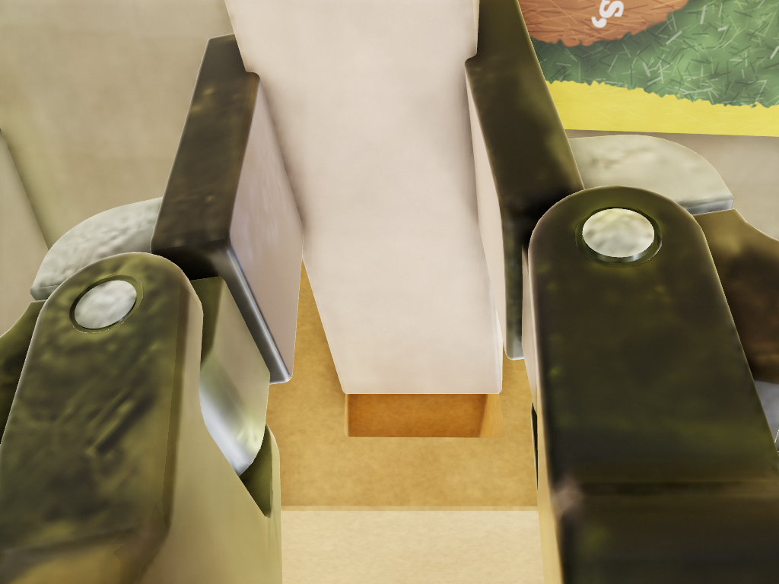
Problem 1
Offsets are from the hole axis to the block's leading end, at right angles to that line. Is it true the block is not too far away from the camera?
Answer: No
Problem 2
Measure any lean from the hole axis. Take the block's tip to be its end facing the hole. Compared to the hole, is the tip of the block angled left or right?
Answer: Right.
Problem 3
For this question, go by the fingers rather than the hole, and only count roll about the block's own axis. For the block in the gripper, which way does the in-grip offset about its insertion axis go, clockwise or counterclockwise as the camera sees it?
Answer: clockwise
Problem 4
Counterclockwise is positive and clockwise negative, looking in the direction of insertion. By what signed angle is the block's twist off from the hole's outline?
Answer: -8°
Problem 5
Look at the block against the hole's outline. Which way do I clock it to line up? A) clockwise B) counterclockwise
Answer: B
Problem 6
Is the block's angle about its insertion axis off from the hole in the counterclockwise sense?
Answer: No.
